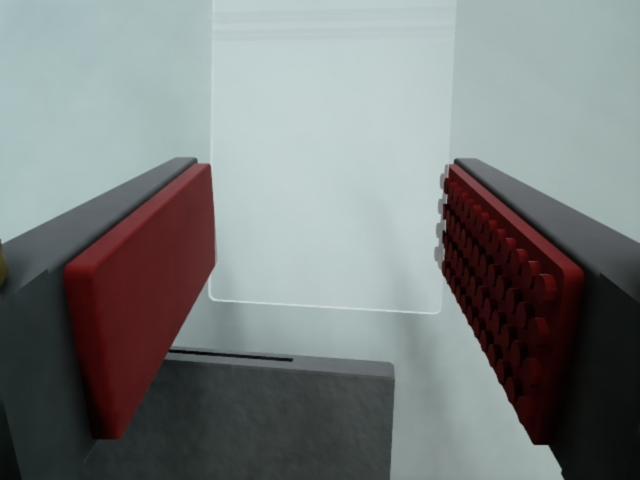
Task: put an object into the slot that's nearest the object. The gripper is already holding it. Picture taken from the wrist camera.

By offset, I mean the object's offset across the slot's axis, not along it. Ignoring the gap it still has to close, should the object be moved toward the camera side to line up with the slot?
No
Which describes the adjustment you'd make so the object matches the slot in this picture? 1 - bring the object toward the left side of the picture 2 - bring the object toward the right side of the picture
1
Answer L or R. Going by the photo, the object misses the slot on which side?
R
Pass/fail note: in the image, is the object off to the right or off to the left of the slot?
Off to the right
